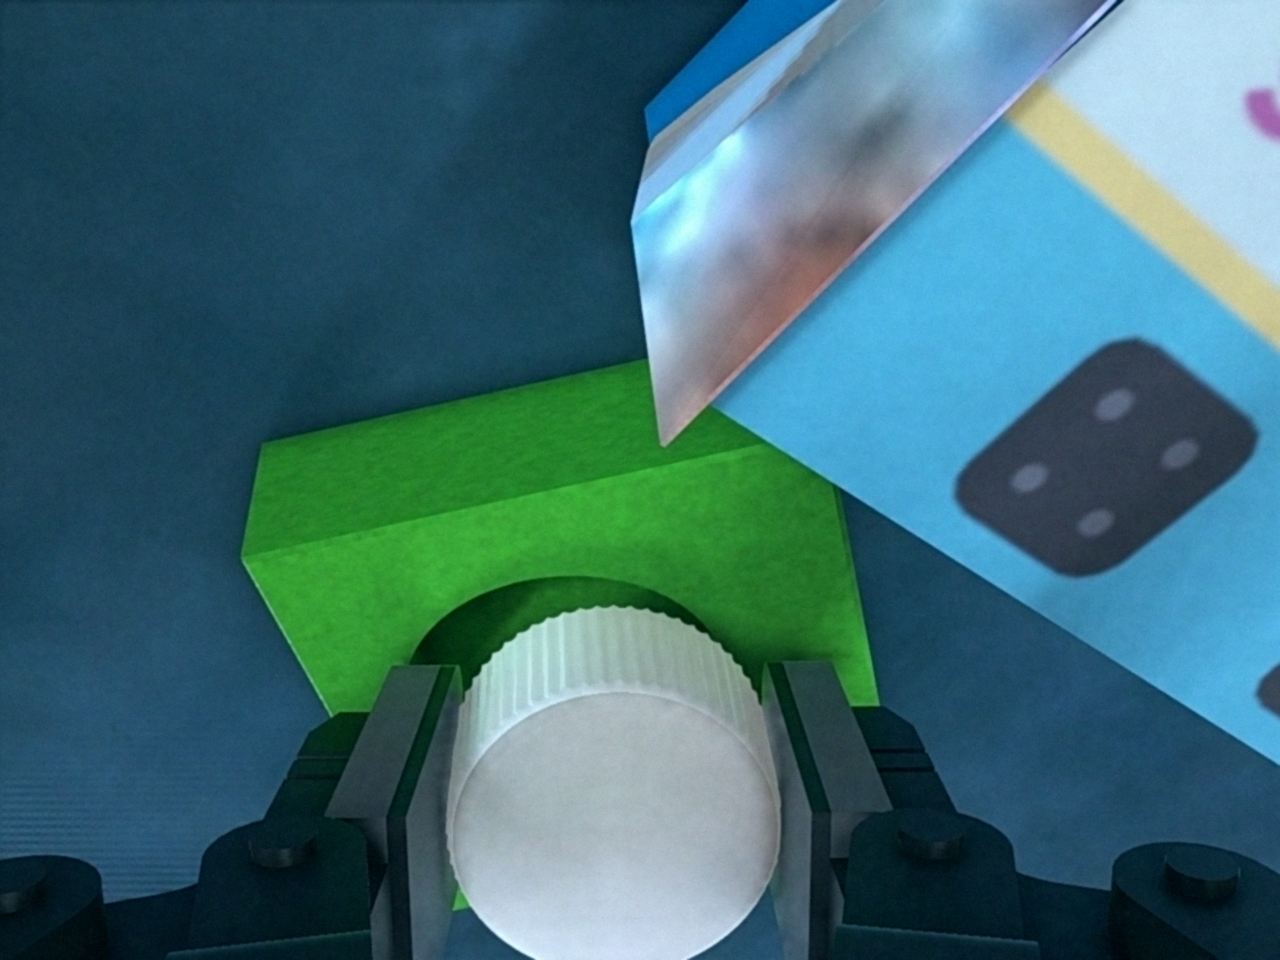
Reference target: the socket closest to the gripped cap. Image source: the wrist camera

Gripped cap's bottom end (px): (610, 748)
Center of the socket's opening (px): (566, 689)
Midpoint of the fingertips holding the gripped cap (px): (614, 775)
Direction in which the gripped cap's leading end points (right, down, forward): [-0.05, -0.32, 0.95]
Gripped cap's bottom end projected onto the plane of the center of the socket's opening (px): (607, 700)
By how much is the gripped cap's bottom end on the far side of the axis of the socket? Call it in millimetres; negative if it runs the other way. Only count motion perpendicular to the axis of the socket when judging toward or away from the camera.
2
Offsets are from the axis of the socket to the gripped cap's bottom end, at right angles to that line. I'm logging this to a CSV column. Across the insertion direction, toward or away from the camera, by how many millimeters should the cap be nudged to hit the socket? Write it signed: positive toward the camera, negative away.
2
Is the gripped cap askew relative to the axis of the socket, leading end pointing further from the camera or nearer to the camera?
Further
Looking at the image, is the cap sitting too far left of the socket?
No
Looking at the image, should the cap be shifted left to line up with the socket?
Yes
